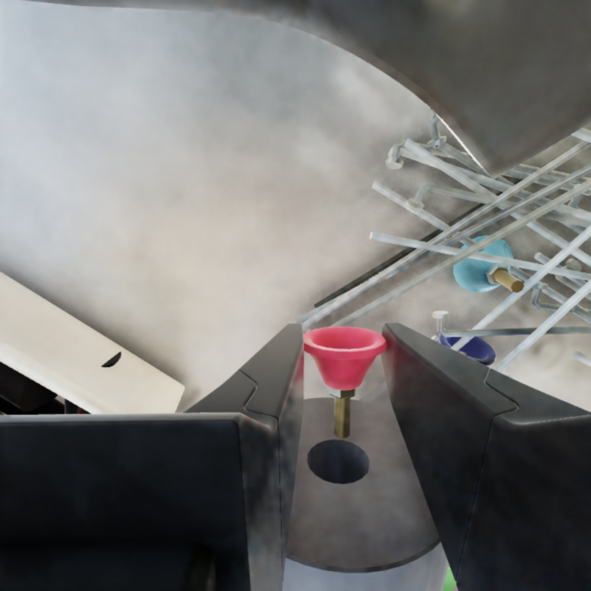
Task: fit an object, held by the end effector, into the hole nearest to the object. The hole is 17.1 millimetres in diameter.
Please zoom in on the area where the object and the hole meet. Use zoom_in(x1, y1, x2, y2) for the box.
zoom_in(230, 320, 490, 580)
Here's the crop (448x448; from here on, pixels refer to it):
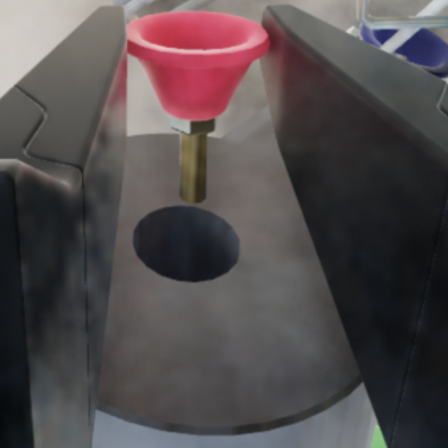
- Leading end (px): (192, 196)
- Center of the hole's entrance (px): (186, 241)
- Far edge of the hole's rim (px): (188, 206)
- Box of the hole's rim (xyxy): [132, 205, 240, 281]
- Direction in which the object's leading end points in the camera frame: [0.01, 0.98, 0.20]
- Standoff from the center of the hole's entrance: 5 mm
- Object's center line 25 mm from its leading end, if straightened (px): (201, 58)
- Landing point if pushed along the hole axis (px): (191, 221)
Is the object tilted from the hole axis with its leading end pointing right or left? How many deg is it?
Right, 3 degrees
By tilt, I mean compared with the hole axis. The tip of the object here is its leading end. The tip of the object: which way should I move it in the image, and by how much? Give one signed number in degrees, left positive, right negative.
3°
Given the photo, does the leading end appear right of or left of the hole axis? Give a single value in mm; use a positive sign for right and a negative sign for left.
+1
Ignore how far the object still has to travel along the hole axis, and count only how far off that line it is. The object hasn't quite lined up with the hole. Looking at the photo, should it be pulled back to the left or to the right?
It should be pulled back to the left.
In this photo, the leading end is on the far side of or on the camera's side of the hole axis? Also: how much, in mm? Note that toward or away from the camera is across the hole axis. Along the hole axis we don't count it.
Far side, 5 mm
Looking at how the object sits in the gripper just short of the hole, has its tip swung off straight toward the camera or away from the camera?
Its tip has swung 7° toward the camera.
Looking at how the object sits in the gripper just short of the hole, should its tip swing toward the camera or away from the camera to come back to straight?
Its tip should swing 7° away from the camera.
